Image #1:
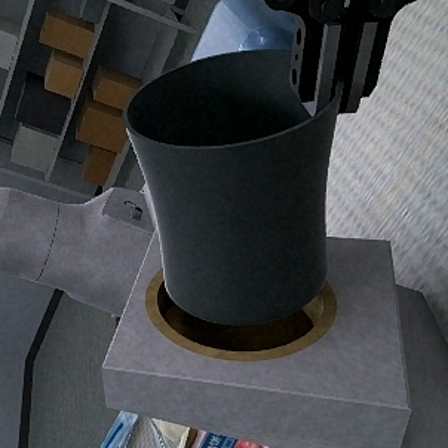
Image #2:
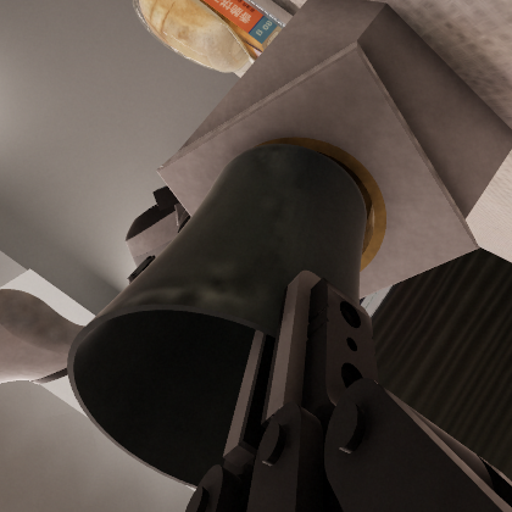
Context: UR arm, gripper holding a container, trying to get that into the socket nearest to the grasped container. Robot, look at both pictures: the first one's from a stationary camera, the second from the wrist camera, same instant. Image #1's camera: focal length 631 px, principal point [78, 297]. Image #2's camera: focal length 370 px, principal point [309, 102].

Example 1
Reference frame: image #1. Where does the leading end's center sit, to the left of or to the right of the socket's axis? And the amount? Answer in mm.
Right, 2 mm
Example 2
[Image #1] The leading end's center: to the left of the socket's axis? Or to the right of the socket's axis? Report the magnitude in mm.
Right, 2 mm
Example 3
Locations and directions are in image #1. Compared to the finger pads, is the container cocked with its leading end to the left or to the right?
Right
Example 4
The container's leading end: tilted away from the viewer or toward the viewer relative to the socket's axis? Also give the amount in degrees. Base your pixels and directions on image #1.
Away, 4°
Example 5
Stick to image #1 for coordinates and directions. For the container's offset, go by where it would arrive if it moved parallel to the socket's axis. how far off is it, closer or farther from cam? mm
farther, 10 mm
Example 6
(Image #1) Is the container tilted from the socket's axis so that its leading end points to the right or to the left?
Right
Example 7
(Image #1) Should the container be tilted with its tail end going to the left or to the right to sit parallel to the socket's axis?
Right
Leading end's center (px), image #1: [243, 272]
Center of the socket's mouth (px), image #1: [237, 296]
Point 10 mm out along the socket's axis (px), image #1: [238, 281]
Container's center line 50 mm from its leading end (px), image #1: [236, 189]
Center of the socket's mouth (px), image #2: [299, 217]
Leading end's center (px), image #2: [288, 209]
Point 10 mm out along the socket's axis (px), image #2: [296, 228]
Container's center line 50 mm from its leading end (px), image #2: [262, 289]
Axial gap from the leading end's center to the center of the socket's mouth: 8 mm
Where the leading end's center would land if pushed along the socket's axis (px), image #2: [291, 201]
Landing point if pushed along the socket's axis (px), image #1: [242, 285]
